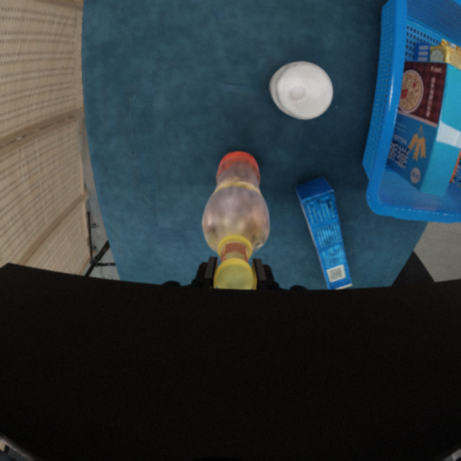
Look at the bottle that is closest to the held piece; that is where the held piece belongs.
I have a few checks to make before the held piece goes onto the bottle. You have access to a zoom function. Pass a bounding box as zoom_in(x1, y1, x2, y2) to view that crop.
zoom_in(180, 230, 280, 330)
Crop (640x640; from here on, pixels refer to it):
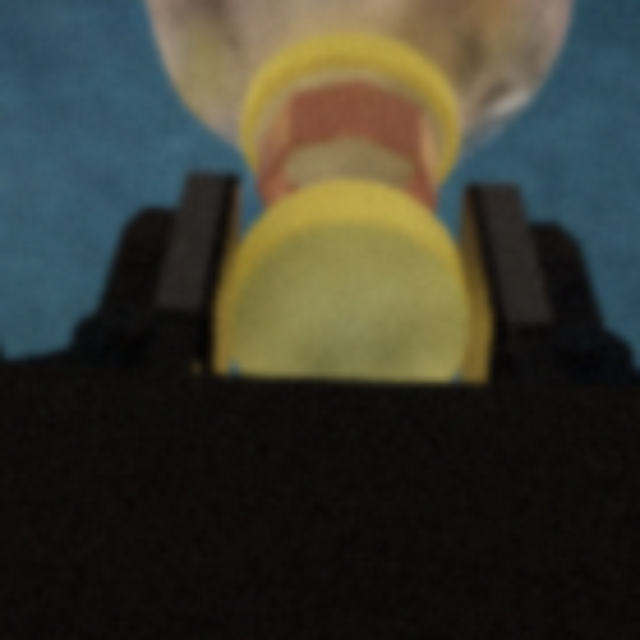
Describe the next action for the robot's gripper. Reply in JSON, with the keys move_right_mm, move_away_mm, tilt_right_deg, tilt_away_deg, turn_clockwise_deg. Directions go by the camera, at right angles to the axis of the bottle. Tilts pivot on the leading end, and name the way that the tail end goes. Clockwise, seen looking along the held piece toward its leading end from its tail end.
{"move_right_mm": -0.6, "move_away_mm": -4.9, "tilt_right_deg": -2, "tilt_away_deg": 20, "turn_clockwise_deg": 0}
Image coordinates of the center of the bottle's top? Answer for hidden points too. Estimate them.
(346, 197)
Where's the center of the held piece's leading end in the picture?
(347, 282)
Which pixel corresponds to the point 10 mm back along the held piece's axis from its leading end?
(348, 317)
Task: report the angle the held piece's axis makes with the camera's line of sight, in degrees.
26 degrees
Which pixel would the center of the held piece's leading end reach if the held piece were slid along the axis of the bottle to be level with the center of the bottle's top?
(349, 224)
